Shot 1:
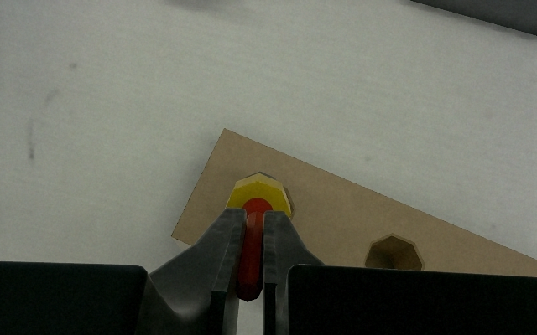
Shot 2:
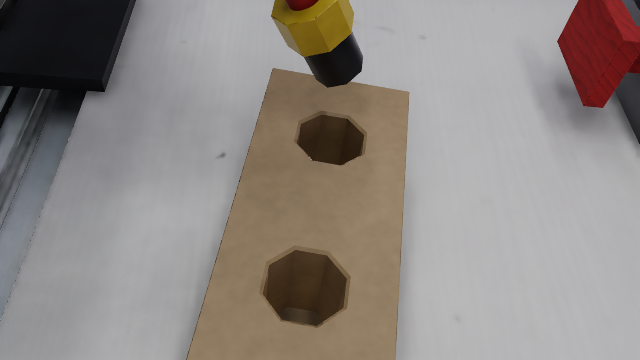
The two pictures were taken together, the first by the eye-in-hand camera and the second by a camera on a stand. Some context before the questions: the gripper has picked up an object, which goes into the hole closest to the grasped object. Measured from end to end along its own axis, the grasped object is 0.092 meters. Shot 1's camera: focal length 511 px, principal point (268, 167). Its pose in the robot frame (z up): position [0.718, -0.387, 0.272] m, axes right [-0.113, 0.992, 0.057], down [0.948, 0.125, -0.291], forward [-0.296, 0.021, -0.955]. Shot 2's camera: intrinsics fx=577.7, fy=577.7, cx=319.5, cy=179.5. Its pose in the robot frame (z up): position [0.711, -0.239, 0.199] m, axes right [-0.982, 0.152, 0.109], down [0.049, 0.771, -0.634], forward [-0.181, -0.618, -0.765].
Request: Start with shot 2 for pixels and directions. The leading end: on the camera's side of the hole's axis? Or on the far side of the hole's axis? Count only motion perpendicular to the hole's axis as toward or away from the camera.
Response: far side
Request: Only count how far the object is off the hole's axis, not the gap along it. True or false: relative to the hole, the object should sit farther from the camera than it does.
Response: False
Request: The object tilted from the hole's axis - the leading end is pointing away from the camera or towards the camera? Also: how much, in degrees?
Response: 8.1° away
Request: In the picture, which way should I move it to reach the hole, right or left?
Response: right
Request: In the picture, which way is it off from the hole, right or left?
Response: left
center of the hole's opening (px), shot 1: (265, 209)
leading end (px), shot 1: (259, 192)
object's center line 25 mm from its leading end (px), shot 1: (257, 209)
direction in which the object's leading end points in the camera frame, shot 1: [0.01, -0.19, 0.98]
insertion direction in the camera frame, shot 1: [-0.06, 0.29, 0.95]
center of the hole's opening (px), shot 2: (331, 137)
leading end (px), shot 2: (339, 68)
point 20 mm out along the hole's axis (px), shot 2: (338, 96)
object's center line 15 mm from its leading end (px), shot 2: (323, 35)
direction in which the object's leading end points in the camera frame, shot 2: [0.37, 0.54, 0.75]
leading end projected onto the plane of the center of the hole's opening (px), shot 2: (329, 130)
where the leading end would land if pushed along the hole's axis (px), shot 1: (257, 208)
